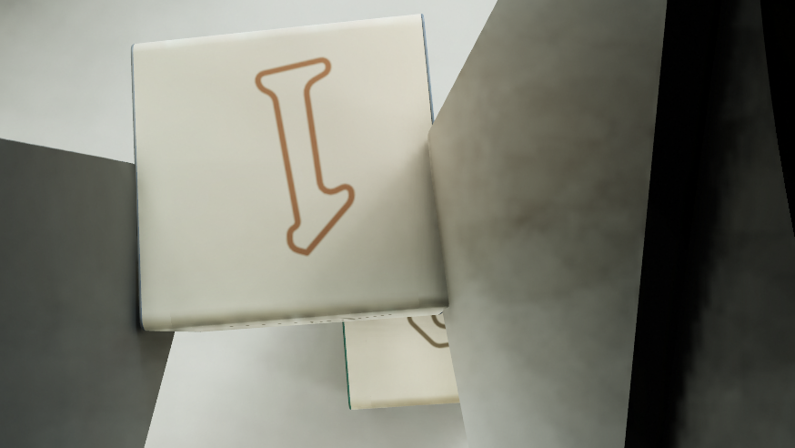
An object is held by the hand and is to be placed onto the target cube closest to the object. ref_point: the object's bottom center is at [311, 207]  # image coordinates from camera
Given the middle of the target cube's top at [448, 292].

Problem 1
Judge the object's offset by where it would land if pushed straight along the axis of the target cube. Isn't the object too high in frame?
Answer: Yes
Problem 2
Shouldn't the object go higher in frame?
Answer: No
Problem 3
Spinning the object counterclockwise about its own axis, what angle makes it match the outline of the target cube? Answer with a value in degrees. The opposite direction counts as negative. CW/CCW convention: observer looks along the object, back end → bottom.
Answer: 0
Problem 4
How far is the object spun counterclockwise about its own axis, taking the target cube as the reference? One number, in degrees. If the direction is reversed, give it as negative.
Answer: 0
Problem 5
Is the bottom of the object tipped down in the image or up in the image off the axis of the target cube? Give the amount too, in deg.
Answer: 0 deg
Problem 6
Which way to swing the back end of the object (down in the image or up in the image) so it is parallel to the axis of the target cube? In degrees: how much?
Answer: 0 deg
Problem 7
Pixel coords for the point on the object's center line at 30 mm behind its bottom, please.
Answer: [275, 166]
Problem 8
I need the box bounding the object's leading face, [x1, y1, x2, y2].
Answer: [191, 86, 440, 332]
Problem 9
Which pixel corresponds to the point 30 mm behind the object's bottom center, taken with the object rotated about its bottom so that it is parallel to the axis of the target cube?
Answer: [275, 163]
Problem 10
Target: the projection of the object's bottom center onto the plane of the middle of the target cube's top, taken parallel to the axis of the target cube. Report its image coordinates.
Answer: [321, 220]
